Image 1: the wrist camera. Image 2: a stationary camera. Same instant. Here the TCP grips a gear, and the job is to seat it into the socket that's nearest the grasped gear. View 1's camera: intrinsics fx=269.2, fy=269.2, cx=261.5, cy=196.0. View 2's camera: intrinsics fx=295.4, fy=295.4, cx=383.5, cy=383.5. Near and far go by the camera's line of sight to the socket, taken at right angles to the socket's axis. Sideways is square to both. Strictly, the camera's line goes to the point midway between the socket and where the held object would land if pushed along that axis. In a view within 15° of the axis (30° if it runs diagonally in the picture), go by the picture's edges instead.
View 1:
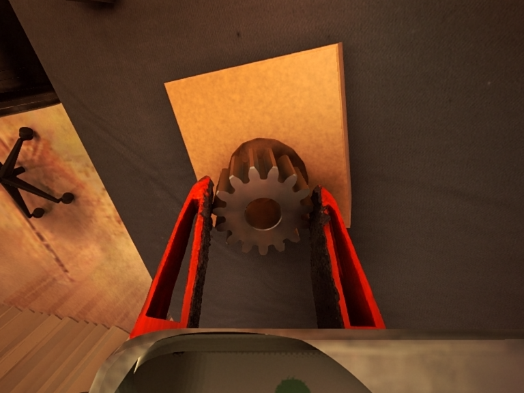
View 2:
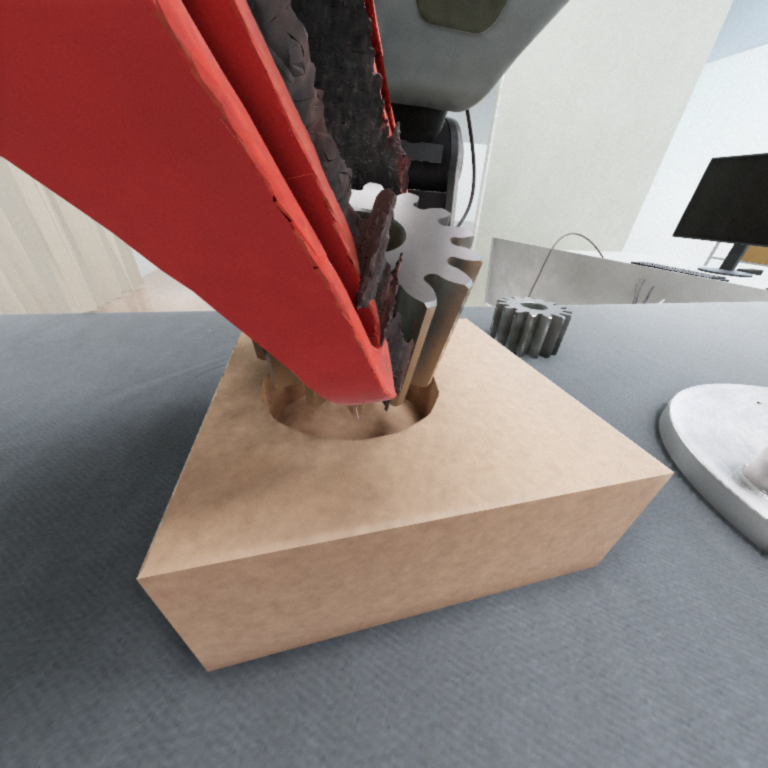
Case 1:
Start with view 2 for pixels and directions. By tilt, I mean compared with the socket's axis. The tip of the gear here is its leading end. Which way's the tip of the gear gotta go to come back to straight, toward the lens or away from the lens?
Toward
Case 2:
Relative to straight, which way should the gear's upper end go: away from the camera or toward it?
Its upper end should go away from the camera.
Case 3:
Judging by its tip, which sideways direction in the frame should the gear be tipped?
Right
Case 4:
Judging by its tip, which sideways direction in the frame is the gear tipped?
Left
